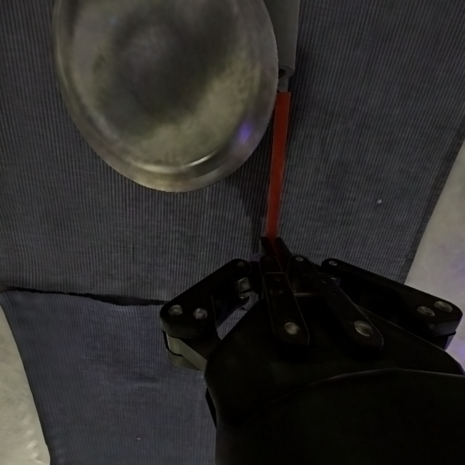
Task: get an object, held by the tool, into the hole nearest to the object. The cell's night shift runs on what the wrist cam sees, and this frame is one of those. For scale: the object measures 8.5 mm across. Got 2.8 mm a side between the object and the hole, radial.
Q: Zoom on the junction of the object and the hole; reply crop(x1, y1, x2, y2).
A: crop(250, 30, 350, 130)
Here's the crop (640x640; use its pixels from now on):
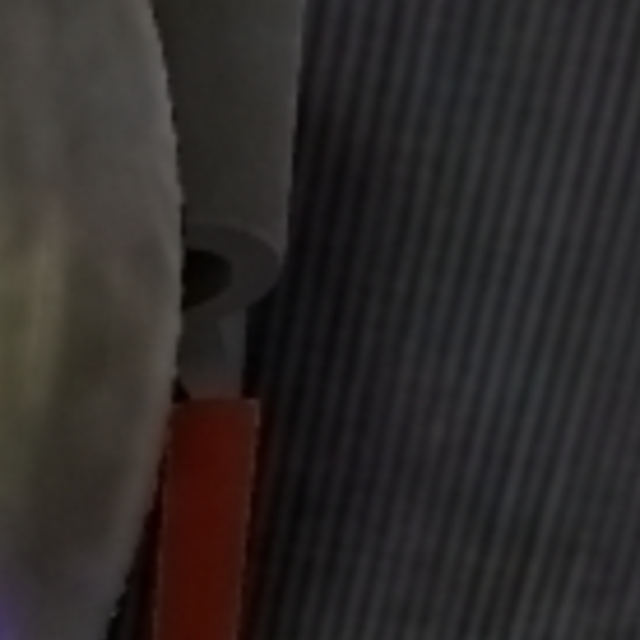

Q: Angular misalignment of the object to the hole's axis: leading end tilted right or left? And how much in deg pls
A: right, 1°

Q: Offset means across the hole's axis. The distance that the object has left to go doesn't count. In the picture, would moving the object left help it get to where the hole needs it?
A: Yes

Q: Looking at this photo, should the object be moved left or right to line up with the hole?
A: It should be moved left.
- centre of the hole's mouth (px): (159, 282)
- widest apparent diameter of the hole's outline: 148 px
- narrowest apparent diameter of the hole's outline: 65 px
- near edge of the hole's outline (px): (159, 248)
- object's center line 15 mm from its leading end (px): (199, 582)
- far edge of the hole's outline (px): (159, 313)
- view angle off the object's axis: 79°
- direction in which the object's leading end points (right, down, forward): [0.00, -0.91, -0.41]
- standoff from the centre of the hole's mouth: 11.4 mm
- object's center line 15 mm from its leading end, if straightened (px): (203, 579)
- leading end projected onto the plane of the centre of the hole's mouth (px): (223, 267)
